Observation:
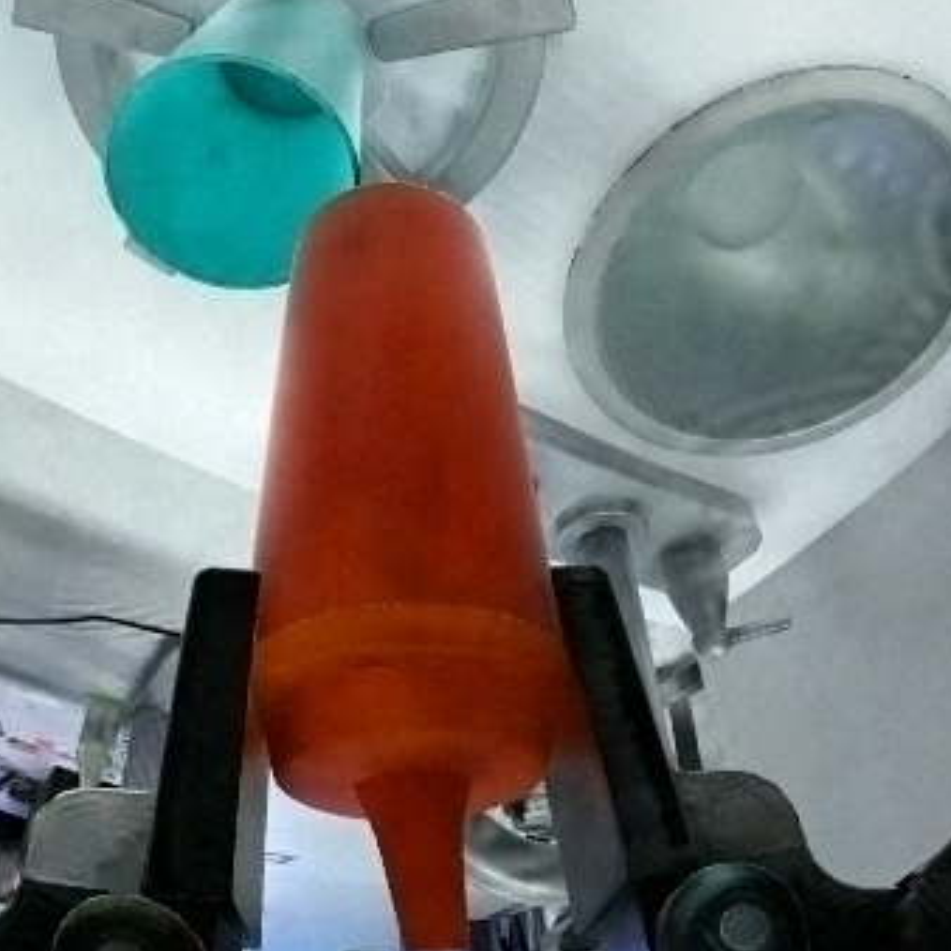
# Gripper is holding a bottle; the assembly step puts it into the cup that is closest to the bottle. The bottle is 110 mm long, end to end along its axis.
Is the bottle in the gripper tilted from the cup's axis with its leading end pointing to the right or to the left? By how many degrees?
2 degrees left
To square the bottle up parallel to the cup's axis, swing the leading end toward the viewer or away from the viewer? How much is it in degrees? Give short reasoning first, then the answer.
If it were straight, the bottle would be seen about 35° from end-on
It's seen about 37° from end-on
Its back end leans 37 - 35 = 2° away from the viewer, so its leading end points toward the viewer
So: 2 degrees away
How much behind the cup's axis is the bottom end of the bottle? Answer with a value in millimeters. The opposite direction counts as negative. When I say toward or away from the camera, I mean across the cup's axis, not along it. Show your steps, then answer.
Leading end at (392, 261), cup at (227, 182)
Gap along the axis ≈ 5.1 mm
Pushed straight in, it lands at (393, 245)
Its miss has a component of 21.7 px away from the viewer
Scale that way ≈ 4.67 px/mm
Offset = 21.7 / 4.67 = 4.6 mm
So: 4.6
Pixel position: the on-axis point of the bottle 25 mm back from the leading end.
(389, 358)
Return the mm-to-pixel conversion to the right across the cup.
5.5
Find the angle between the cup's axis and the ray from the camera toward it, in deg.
32
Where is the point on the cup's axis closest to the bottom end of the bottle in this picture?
(221, 196)
